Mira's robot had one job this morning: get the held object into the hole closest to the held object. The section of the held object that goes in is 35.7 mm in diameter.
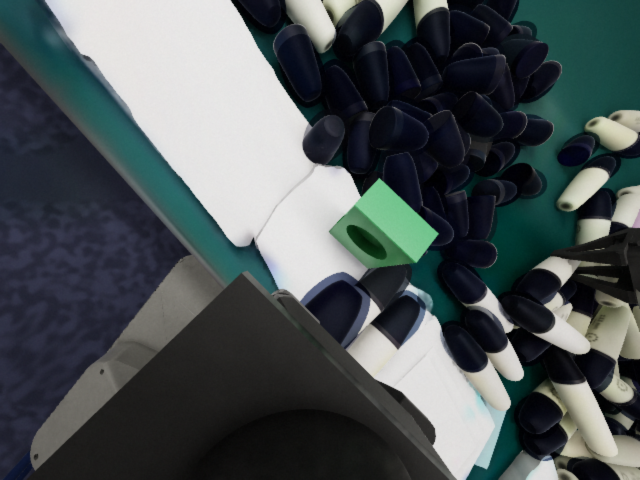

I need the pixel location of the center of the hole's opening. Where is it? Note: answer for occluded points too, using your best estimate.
[365, 242]

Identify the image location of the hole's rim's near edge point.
[371, 234]

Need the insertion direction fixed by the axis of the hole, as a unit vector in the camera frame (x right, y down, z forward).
[0.66, -0.71, 0.24]

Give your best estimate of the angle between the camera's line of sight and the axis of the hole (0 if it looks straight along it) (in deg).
69

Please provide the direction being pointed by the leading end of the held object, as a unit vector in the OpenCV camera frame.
[0.67, -0.70, 0.26]

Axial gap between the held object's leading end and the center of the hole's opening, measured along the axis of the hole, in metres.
0.0348 m

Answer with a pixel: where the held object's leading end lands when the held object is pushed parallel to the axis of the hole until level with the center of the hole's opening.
[386, 246]

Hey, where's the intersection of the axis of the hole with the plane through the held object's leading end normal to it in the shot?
[338, 274]

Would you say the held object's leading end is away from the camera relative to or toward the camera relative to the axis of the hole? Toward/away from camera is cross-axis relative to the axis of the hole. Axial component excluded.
Toward
